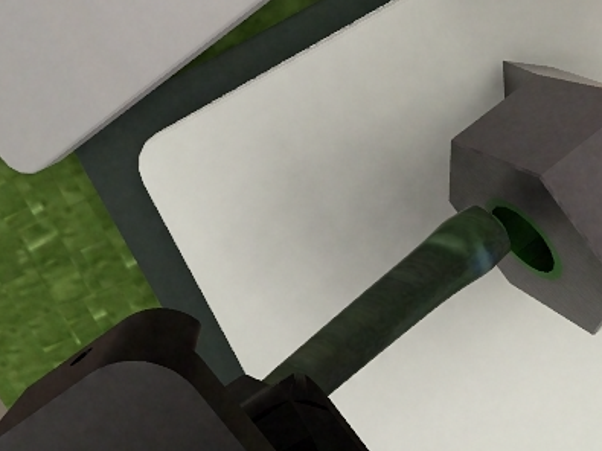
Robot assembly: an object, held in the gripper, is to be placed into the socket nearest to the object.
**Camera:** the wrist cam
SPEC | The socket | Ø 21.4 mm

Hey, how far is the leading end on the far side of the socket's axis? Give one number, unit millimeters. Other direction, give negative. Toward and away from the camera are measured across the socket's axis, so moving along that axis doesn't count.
-2.6

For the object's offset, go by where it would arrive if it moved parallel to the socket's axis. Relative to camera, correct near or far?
Far

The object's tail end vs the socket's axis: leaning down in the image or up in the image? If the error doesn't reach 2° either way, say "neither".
neither

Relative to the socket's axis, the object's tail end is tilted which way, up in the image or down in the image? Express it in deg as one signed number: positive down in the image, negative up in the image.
1

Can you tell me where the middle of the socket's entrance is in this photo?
[521, 239]

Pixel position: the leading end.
[494, 223]

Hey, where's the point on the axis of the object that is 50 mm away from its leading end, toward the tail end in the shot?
[343, 345]

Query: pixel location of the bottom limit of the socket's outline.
[550, 272]

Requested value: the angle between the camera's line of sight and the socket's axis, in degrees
68°

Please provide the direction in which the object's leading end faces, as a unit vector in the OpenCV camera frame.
[0.79, -0.61, 0.09]

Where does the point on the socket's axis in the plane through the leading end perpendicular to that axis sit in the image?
[510, 248]

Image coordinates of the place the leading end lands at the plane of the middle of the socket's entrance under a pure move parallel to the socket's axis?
[505, 215]

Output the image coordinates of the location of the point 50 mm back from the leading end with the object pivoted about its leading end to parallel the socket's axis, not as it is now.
[342, 343]
